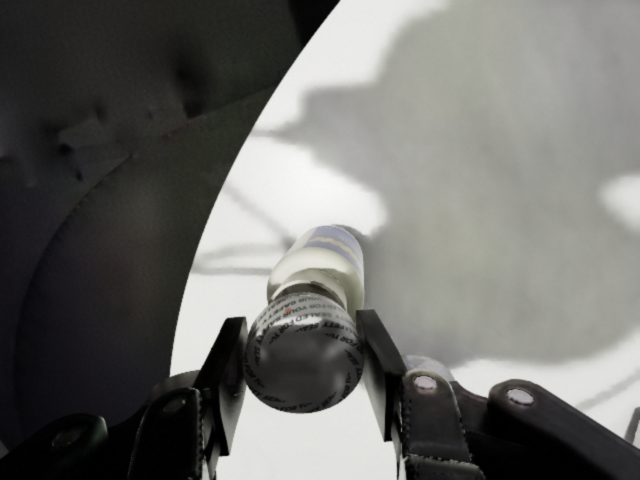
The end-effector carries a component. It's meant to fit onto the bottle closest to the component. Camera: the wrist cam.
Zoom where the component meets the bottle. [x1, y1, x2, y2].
[230, 270, 420, 460]
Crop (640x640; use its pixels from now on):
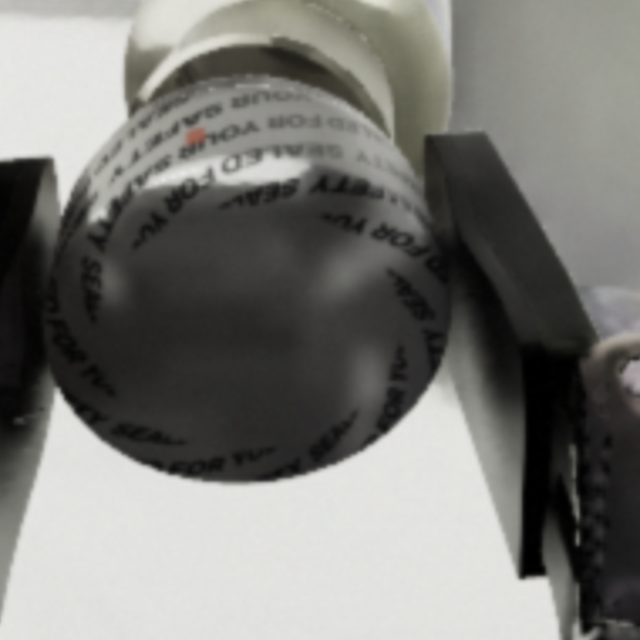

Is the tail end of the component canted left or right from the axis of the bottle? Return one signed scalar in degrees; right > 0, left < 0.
+13

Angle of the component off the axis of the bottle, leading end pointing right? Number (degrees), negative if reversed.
-13

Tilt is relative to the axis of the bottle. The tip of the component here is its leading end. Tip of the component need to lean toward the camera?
No

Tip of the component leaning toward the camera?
Yes

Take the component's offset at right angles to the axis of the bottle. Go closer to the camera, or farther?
Closer.

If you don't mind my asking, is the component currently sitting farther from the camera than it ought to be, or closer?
farther
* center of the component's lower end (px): (246, 219)
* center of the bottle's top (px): (256, 164)
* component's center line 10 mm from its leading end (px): (248, 281)
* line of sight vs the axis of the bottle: 30 degrees
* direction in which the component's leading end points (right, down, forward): [-0.07, -0.34, 0.94]
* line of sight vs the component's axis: 37 degrees
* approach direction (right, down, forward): [0.12, -0.23, 0.97]
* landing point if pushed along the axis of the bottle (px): (257, 186)
